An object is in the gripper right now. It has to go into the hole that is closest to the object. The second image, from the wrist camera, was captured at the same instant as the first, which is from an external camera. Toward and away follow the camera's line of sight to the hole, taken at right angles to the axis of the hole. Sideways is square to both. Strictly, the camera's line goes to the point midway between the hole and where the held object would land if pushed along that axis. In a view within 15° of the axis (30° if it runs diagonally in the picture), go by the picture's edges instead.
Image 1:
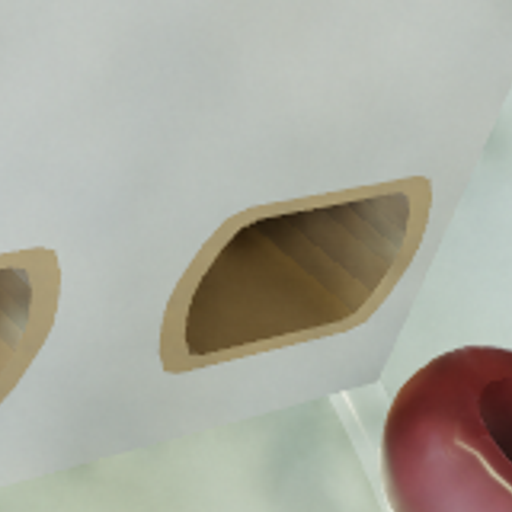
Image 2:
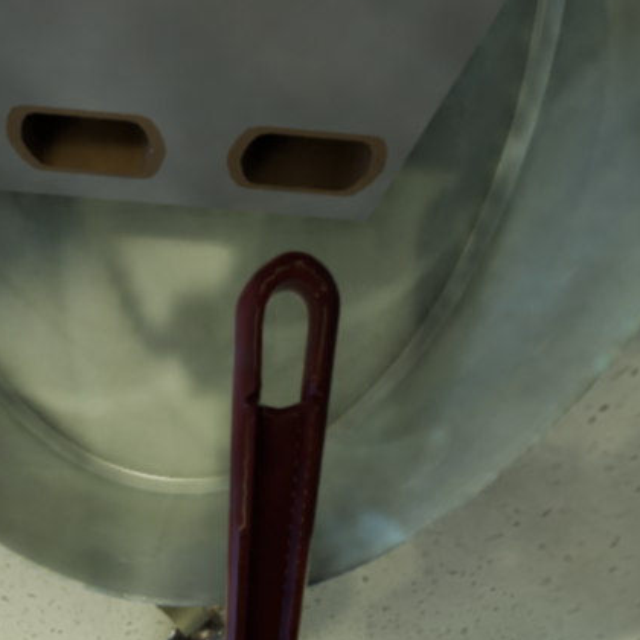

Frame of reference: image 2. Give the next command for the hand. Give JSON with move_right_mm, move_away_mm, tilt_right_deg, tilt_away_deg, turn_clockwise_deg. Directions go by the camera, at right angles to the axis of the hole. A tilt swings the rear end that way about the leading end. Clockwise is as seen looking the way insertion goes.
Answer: {"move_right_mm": 0.4, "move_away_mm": 0.0, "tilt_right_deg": -4, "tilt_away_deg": -9, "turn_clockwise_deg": 0}
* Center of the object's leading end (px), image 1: (416, 376)
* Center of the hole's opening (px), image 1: (300, 272)
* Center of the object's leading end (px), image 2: (291, 252)
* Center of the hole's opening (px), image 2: (305, 164)
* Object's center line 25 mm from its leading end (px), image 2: (279, 411)
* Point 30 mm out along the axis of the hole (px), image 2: (279, 364)
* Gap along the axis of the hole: 12.4 mm
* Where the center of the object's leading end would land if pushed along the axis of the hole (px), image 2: (302, 164)
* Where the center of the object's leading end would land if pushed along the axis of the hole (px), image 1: (296, 274)

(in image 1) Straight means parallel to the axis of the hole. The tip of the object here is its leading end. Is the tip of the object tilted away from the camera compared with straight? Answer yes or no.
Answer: no

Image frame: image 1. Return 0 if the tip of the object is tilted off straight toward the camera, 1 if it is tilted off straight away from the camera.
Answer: 0

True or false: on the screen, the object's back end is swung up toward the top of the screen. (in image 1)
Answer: False

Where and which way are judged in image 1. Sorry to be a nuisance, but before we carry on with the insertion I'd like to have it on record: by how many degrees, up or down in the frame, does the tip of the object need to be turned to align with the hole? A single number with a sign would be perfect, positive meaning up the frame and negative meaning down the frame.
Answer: -4°
